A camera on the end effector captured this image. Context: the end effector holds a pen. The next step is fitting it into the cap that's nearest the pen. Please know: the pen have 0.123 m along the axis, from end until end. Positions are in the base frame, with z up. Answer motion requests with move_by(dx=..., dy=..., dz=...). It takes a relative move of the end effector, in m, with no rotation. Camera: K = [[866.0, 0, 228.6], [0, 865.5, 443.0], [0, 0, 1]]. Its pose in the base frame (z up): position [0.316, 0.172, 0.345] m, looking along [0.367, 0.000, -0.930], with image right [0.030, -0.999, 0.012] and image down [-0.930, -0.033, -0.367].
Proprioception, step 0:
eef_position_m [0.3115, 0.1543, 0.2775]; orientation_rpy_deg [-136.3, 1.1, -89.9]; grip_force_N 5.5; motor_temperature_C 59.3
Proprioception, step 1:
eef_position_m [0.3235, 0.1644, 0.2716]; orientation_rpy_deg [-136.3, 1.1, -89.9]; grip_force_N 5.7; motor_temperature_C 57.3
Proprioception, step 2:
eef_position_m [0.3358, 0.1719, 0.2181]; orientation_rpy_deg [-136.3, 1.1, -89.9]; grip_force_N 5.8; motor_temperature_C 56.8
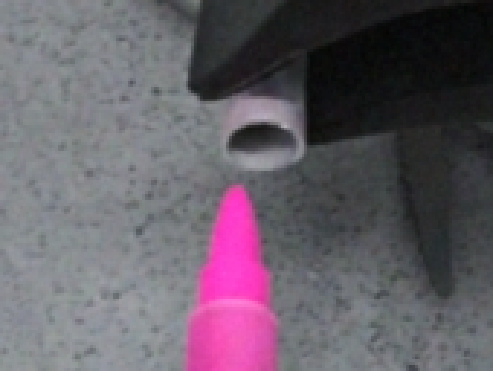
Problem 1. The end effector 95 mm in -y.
move_by(dx=0.0000, dy=-0.0950, dz=0.0000)
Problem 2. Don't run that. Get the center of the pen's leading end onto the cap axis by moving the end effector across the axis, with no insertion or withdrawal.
move_by(dx=0.0000, dy=-0.0042, dz=-0.0008)
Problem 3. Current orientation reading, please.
[-136.3, 1.1, -89.9]
